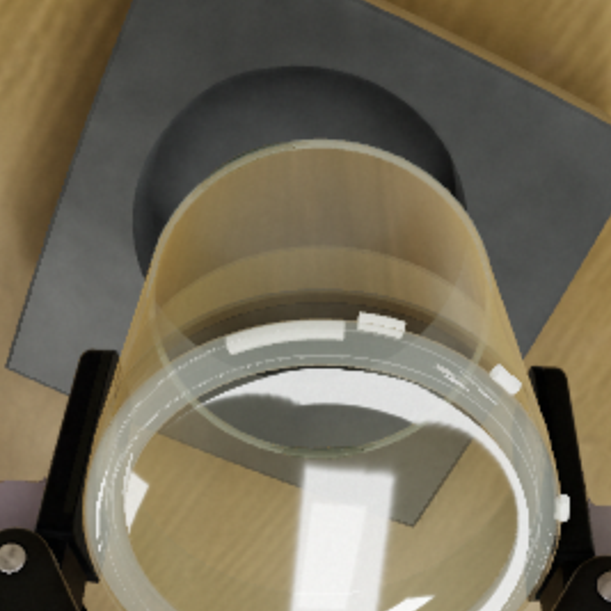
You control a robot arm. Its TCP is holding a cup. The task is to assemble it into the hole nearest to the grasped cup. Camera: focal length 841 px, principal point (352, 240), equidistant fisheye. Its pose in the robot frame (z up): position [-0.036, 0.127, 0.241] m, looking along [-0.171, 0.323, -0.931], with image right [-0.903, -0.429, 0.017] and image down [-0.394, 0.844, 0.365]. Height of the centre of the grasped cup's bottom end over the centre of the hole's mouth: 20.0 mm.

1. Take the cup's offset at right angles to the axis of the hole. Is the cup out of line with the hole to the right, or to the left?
right
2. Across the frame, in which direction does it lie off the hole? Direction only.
right
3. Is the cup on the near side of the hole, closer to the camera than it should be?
No
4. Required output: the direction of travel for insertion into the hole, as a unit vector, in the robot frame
[0.00, 0.00, -1.00]
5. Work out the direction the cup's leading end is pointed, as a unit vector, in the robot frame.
[0.01, 0.04, -1.00]
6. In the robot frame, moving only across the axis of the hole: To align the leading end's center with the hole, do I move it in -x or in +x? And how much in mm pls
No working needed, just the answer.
+x, 9.8 mm
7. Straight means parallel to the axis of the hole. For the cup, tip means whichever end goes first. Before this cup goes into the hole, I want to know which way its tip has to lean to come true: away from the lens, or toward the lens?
Toward the lens
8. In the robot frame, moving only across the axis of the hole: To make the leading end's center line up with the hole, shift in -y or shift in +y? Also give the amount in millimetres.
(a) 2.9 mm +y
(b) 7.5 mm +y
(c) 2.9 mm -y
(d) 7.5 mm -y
d
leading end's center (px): (318, 308)
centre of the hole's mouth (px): (297, 234)
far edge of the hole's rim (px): (286, 381)
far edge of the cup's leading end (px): (306, 453)
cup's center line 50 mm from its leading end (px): (318, 420)
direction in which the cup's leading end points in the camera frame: [-0.04, -0.34, 0.94]
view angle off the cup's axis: 24°
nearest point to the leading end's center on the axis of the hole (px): (293, 265)
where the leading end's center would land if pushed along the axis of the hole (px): (320, 274)
